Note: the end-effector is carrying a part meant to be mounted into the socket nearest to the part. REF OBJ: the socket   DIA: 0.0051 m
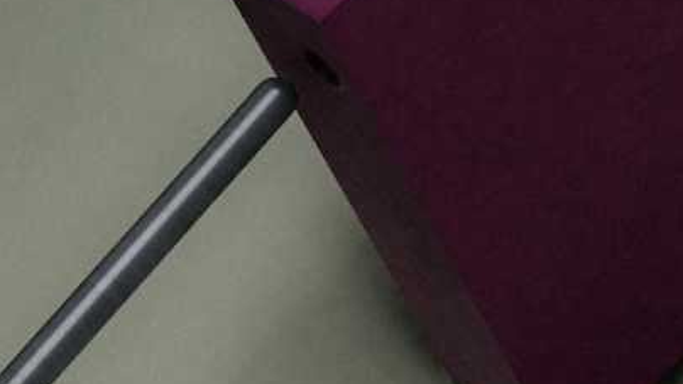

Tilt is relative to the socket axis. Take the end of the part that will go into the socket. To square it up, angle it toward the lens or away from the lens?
Toward the lens

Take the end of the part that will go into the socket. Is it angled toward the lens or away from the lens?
Away from the lens

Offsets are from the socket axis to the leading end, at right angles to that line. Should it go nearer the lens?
Yes

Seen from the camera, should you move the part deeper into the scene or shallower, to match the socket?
Shallower

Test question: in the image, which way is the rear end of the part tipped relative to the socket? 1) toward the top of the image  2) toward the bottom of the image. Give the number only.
2
